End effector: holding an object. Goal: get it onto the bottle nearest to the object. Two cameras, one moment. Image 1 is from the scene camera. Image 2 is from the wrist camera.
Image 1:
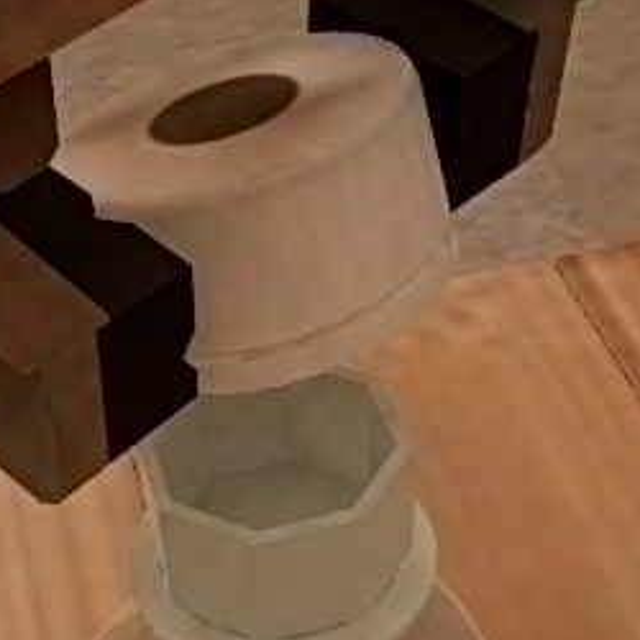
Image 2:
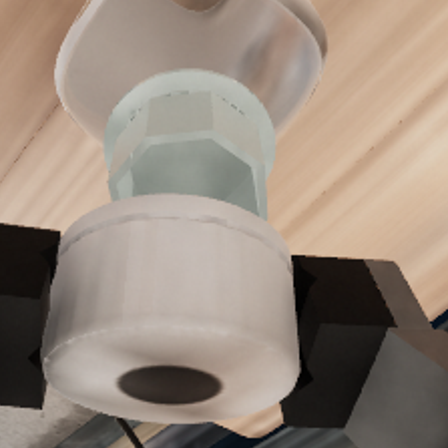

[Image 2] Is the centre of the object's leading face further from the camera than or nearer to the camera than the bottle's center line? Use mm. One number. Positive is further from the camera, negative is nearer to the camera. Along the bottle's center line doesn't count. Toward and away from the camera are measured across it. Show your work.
Image 2: leading end at [173, 266], bottle at [189, 201]
Image 1: leading end at [280, 293], bottle at [271, 439]
Let g be the gap along the axis, d the offset away from image 2's camera, and s the offset to the right in image 2
s ≈ -2.1 mm
In image 2 it looks 8.8 mm out along the axis: 0.57 g + 0.82 d + 0.02 s = 8.8
In image 1 it looks 1.9 mm across the axis (right is positive): -0.75 d - 0.66 s = 1.9
Solving: g = 16.5 mm, d = -0.7 mm
Answer: -0.7

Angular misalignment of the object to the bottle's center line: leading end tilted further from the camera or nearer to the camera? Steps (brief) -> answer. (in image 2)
If it were straight, the object would be seen about 41° from end-on
It's seen about 57° from end-on
Its rear end leans 57 - 41 = 16° further from the camera, so its leading end points nearer to the camera
Answer: nearer

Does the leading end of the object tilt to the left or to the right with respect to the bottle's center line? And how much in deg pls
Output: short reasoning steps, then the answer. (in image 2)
Leading end at [173, 266]
10 mm back along its center line: [171, 332]
If it were straight, that would be at [172, 319]
The difference has a component of 1.1 px to the left
At about 8.03 px/mm, that's 1.1 / 8.03 = 0.1 mm
Its rear end leans asin(0.1 / 10) = 1° that way, so its leading end points to the right
Answer: right, 1°

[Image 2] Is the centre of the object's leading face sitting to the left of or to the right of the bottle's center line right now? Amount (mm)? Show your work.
Leading end at [173, 266], bottle at [189, 201]
Gap along the axis ≈ 16.3 mm
Pushed straight on, it lands at [176, 198]
Its miss has a component of 13.2 px to the left
Scale that way ≈ 6.37 px/mm
Offset = 13.2 / 6.37 = 2.1 mm
Answer: left, 2.1 mm
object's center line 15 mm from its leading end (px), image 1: [231, 135]
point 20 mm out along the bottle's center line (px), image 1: [256, 269]
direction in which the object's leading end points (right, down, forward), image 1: [0.27, 0.79, 0.55]
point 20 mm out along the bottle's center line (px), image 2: [189, 288]
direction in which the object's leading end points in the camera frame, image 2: [0.01, -0.78, 0.63]
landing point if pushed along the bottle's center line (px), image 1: [290, 429]

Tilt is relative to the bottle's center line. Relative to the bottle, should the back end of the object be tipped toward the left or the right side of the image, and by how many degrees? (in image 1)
Toward the right side, 12 degrees

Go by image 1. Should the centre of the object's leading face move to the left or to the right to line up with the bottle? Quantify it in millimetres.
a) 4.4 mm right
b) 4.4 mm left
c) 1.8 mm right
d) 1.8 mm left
d

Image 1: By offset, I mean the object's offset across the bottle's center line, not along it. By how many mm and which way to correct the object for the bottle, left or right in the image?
1.8 mm left
